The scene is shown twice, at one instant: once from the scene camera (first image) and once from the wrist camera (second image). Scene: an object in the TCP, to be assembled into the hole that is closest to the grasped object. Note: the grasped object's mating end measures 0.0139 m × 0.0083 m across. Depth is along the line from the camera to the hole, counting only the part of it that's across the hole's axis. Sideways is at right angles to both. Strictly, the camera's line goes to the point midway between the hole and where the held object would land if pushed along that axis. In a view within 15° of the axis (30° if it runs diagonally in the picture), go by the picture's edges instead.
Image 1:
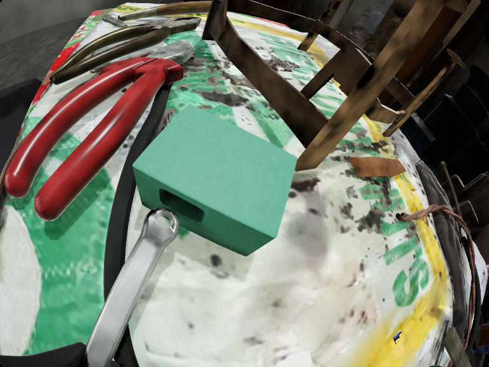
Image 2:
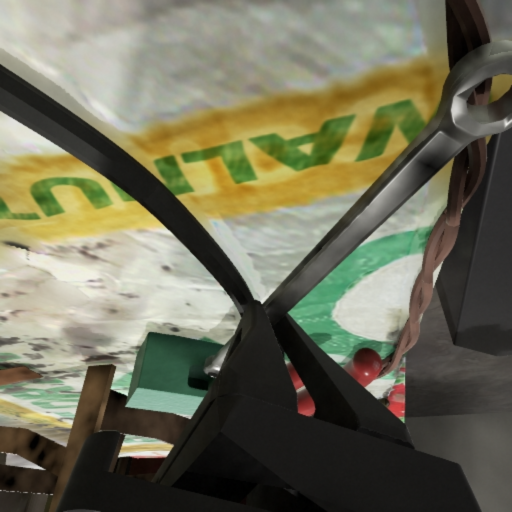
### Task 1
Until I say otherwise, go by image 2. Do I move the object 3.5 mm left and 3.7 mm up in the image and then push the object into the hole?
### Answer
Not yet. That move goes the wrong way. Twist the object 10° counterclockwise, as seen from its back end. Move the object 3.5 mm left and 3.7 mm down in the image. Then push it straight in.
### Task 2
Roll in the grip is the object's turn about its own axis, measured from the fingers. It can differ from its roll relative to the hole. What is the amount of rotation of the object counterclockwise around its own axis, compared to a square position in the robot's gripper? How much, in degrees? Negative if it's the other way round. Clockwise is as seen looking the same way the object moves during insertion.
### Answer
-1
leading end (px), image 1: (170, 211)
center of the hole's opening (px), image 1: (180, 206)
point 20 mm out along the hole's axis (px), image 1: (155, 251)
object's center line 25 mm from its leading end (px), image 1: (139, 266)
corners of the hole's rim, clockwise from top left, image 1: (158, 186), (205, 210), (200, 223), (160, 202)
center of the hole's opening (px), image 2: (204, 377)
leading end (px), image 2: (212, 371)
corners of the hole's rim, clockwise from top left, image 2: (190, 363), (221, 368), (219, 392), (186, 387)
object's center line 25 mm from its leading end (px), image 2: (227, 355)
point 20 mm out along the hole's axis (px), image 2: (216, 367)
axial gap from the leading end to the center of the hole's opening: 2.6 mm
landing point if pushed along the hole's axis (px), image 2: (211, 372)
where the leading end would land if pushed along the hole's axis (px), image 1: (173, 206)
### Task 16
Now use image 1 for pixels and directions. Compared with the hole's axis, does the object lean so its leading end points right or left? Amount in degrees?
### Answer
0°
